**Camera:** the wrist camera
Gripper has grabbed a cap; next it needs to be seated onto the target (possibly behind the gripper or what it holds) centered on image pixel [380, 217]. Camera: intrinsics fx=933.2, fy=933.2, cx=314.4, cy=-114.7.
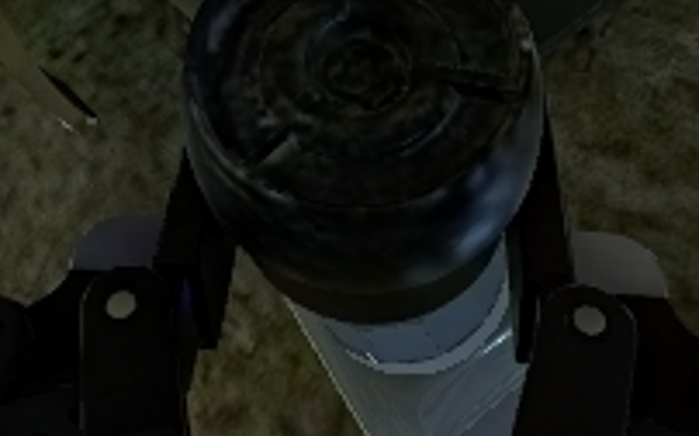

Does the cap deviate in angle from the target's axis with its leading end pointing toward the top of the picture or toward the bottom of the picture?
Down
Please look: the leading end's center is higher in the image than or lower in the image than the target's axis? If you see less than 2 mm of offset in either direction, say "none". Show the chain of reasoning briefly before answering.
Leading end at (370, 185), target at (380, 217)
Gap along the axis ≈ 21.2 mm
Pushed straight on, it lands at (399, 232)
Its miss has a component of 17.0 px toward the bottom of the picture
Scale that way ≈ 5.21 px/mm
Offset = 17.0 / 5.21 = 3.3 mm
Answer: Lower
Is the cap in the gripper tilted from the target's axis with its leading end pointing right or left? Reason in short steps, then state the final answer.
Leading end at (370, 185)
30 mm back along its center line: (362, 92)
If it were straight, that would be at (317, 101)
The difference has a component of 43.8 px right
At about 6.53 px/mm, that's 43.8 / 6.53 = 6.7 mm
Its top leans asin(6.7 / 30) = 13° that way, so its leading end points left
Answer: Left
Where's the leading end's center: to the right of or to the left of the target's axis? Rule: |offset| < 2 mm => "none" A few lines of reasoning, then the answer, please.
Leading end at (370, 185), target at (380, 217)
Gap along the axis ≈ 21.2 mm
Pushed straight on, it lands at (399, 232)
Its miss has a component of 18.6 px right
Scale that way ≈ 5.17 px/mm
Offset = 18.6 / 5.17 = 3.6 mm
Answer: Right
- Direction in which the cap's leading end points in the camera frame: [0.08, 0.69, 0.72]
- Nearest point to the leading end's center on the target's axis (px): (349, 170)
